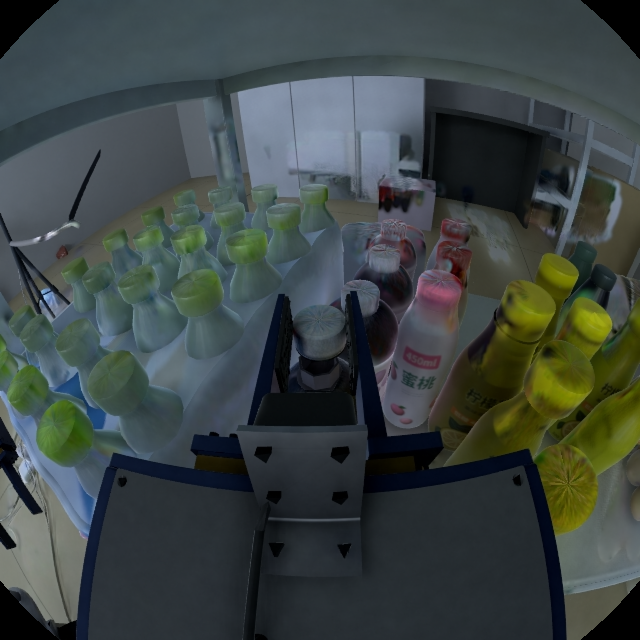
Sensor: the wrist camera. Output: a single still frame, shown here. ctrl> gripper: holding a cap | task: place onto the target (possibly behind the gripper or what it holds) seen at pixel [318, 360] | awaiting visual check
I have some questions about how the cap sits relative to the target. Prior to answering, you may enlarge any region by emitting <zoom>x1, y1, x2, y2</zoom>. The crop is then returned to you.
<zoom>260, 300, 370, 410</zoom>
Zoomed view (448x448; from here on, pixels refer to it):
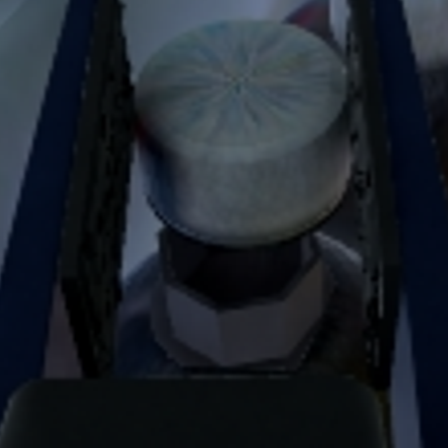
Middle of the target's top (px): (237, 245)
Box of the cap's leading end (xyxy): [143, 99, 351, 251]
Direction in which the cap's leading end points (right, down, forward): [0.07, 0.74, 0.67]
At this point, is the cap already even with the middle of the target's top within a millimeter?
No
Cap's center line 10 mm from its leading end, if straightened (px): (243, 124)
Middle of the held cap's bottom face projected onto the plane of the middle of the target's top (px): (251, 220)
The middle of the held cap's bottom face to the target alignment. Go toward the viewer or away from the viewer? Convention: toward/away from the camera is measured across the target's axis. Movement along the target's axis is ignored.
Toward
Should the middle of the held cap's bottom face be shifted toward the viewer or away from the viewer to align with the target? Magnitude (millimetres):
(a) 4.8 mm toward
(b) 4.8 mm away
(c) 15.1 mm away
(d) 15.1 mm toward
a
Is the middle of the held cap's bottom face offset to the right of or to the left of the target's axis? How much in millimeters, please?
2.6 mm right
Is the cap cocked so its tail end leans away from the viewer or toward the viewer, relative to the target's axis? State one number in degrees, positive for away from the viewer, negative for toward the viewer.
+0.3
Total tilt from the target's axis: 0.4°
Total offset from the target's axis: 5.5 mm
